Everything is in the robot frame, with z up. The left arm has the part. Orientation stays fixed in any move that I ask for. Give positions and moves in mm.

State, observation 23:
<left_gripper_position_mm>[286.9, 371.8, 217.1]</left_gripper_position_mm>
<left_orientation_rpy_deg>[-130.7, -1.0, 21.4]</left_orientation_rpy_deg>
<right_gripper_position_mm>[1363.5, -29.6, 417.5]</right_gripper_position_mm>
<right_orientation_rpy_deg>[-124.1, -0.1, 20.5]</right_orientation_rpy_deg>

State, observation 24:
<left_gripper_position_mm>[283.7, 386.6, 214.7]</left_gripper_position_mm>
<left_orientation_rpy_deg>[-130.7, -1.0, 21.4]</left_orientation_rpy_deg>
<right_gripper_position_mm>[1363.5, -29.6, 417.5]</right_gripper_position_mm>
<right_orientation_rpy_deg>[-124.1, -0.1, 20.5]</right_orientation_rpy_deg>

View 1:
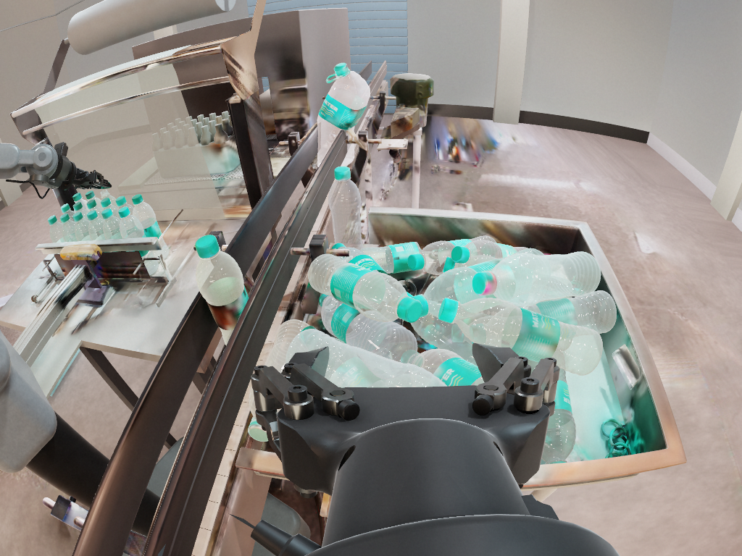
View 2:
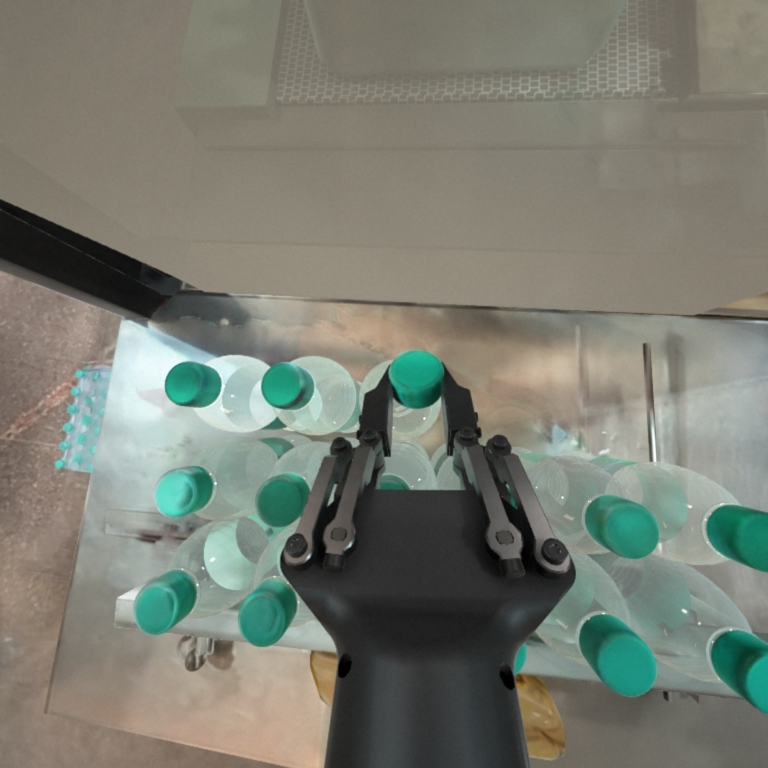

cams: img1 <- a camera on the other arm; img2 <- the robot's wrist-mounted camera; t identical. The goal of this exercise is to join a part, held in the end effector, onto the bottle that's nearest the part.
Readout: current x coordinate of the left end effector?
283.7
